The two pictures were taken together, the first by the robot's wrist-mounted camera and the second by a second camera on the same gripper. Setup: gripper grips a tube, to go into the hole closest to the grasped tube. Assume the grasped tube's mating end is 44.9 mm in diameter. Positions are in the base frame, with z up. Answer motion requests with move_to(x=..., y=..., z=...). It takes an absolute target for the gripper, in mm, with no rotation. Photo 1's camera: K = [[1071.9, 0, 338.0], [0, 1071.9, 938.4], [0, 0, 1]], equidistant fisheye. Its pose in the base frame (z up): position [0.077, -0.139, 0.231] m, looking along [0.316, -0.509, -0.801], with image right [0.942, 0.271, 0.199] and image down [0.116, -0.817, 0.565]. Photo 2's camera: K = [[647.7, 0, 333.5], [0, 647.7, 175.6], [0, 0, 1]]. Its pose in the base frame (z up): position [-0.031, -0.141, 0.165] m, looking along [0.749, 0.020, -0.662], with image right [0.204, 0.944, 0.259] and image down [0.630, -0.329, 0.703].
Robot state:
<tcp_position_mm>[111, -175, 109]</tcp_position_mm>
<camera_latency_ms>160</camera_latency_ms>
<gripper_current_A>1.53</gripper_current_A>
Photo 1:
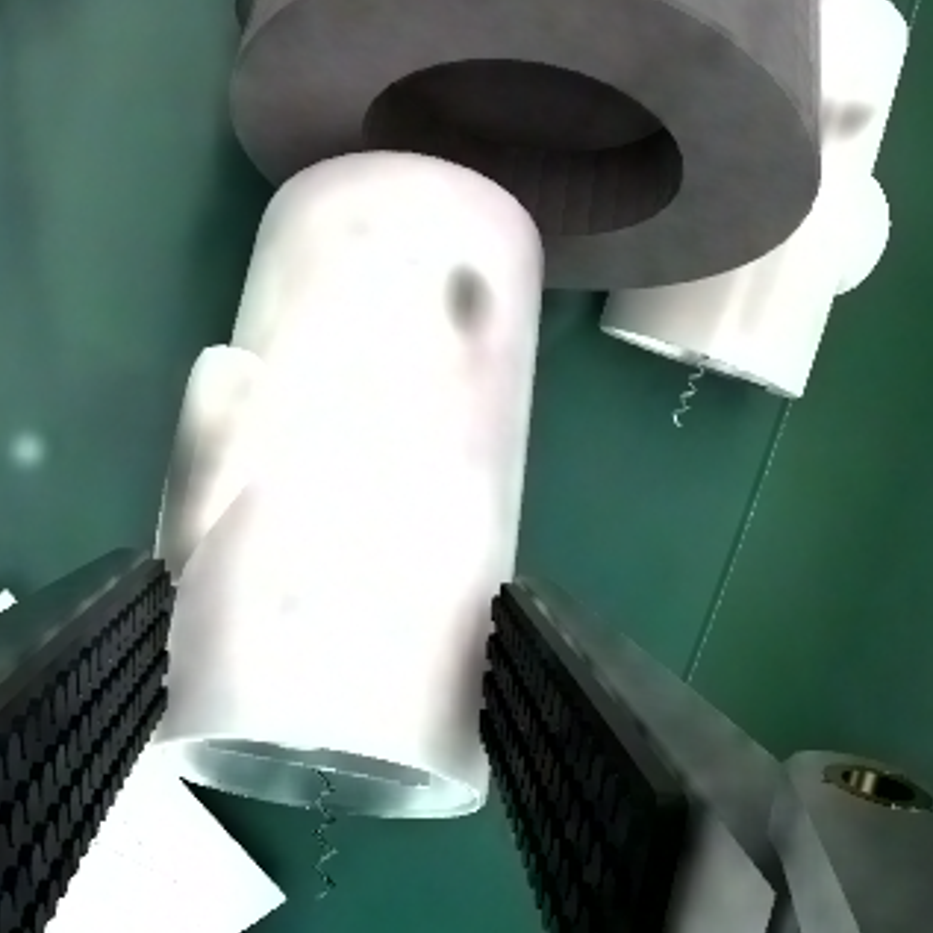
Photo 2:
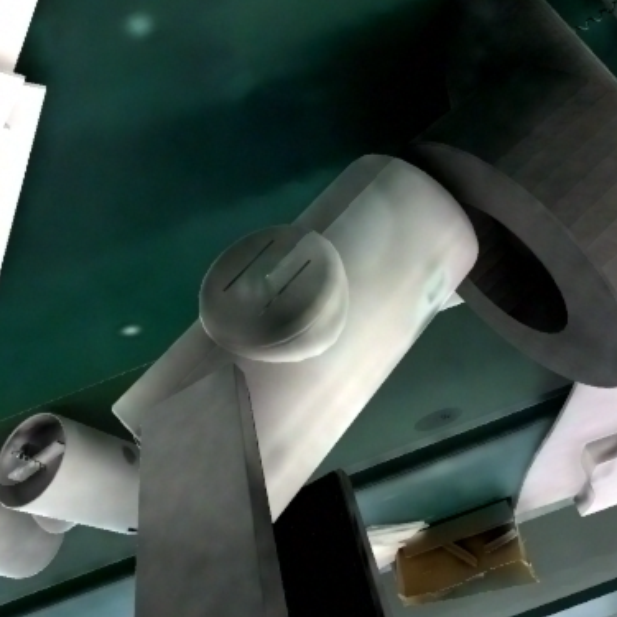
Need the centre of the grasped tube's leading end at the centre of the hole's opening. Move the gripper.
move_to(x=118, y=-160, z=131)
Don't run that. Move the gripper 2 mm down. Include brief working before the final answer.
Now at [111, -175, 109]
Move by [0, 0, -2]
x: 111 + 0 = 111
y: -175 + 0 = -175
z: 109 - 2 = 107
=> move_to(x=111, y=-175, z=107)
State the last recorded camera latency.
160 ms
